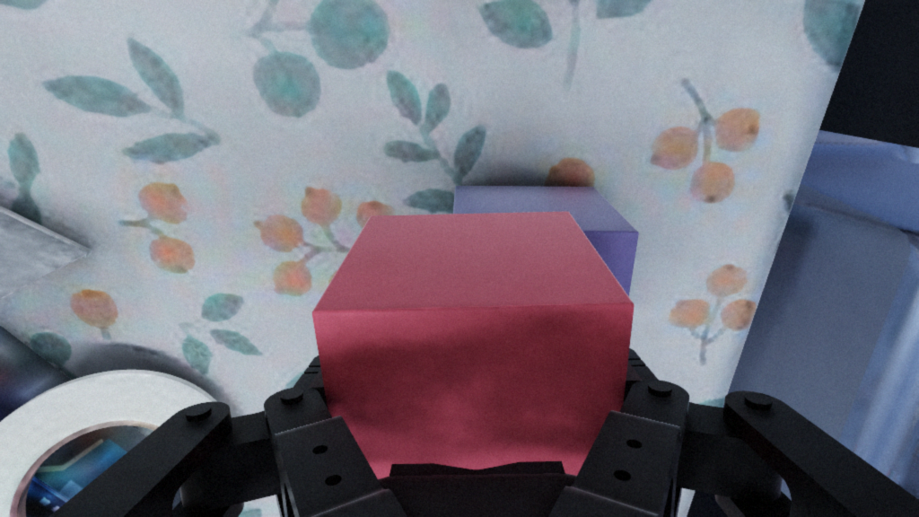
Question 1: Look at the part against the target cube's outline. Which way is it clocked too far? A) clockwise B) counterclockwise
B
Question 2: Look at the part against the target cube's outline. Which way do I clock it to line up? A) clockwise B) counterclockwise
A
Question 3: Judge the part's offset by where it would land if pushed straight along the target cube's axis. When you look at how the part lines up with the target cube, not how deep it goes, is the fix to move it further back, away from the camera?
Yes
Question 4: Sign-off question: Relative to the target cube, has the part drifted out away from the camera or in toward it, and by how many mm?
In toward the camera, 15.1 mm
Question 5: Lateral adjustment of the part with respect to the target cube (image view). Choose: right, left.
Right
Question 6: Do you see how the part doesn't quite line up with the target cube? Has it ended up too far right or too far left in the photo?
It's ended up too far left.
